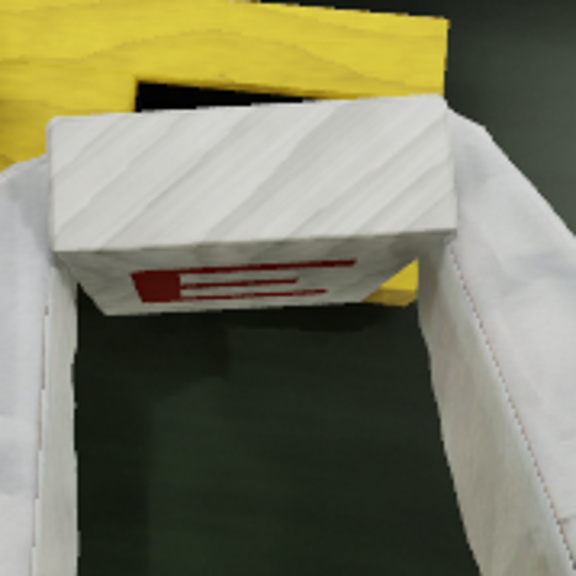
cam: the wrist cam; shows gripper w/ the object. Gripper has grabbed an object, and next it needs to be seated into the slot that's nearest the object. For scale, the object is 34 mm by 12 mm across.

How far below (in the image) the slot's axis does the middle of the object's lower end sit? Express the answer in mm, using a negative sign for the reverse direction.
20.4
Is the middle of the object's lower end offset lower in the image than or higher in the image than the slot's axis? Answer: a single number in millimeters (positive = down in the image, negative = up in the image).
20.4
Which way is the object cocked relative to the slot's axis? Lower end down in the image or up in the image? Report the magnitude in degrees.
up, 0.6 deg
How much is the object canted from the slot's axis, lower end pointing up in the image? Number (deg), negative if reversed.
0.6
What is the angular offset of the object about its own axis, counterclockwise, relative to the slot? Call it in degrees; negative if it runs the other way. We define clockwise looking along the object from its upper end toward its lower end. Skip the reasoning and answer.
9.4
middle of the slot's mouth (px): (254, 135)
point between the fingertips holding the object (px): (239, 193)
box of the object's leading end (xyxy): [97, 210, 365, 316]
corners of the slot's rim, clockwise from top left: (134, 75), (386, 99), (378, 197), (123, 171)
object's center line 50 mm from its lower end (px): (246, 187)
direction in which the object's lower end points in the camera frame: [0.05, 0.15, 0.99]
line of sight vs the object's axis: 7.9 deg
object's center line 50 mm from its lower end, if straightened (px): (240, 181)
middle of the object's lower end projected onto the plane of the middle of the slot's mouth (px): (228, 276)
